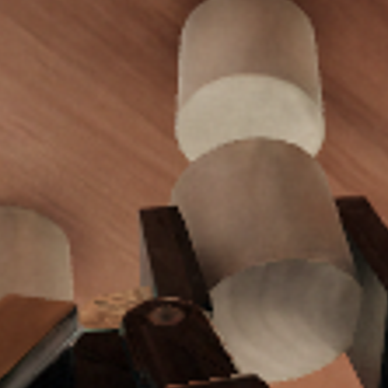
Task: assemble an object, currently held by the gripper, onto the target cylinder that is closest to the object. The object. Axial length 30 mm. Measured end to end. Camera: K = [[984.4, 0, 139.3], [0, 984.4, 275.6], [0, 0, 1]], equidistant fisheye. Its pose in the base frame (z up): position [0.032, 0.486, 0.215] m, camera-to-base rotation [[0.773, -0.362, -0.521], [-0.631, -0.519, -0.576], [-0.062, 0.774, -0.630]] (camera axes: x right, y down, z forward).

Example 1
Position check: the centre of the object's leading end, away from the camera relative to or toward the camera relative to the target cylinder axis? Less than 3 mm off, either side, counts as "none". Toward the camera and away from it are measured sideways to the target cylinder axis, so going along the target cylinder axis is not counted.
none
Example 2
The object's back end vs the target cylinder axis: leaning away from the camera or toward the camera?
Toward
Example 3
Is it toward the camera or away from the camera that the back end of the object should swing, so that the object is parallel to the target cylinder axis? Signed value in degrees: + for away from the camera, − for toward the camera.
6
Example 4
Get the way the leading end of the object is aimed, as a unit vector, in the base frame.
[-0.19, 0.00, -0.98]
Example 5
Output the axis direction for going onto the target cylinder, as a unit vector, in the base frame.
[0.00, 0.00, -1.00]
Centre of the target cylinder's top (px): (250, 133)
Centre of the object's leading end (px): (249, 201)
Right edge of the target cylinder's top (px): (325, 132)
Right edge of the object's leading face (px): (328, 191)
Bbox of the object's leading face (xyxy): [169, 136, 328, 259]
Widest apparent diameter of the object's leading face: 160 px
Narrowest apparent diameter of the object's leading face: 119 px
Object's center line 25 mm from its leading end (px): (275, 301)
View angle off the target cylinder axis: 42°
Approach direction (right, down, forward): [0.06, -0.77, 0.63]
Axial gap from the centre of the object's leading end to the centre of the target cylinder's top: 19.9 mm
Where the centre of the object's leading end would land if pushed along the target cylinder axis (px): (247, 126)
